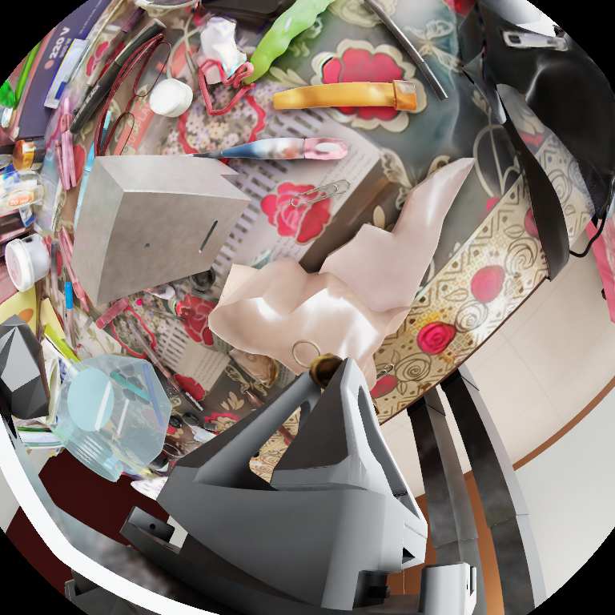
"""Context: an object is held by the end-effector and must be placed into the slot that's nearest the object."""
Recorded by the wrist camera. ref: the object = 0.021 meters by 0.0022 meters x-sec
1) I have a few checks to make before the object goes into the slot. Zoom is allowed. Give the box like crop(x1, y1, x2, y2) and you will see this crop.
crop(110, 180, 410, 480)
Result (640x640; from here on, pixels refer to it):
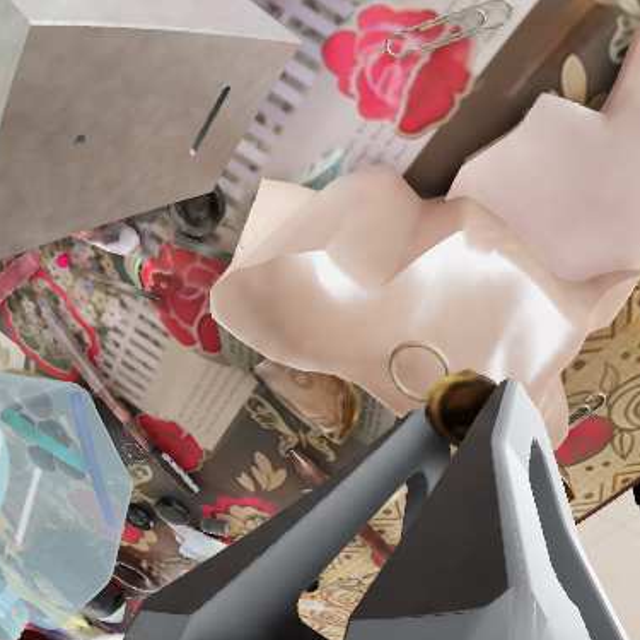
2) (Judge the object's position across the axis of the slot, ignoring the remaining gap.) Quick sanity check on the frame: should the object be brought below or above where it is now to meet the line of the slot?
Above
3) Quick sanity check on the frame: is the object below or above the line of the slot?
Below
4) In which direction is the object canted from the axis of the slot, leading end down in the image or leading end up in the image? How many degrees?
1.4° down
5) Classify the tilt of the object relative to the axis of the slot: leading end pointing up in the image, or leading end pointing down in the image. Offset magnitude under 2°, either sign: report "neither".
neither
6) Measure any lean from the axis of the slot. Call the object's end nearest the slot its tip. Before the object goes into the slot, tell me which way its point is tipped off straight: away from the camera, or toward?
Away
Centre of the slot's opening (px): (208, 121)
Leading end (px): (394, 349)
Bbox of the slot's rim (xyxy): [189, 86, 230, 156]
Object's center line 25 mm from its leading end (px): (477, 420)
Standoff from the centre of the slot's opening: 72.1 mm
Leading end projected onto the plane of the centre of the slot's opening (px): (183, 148)
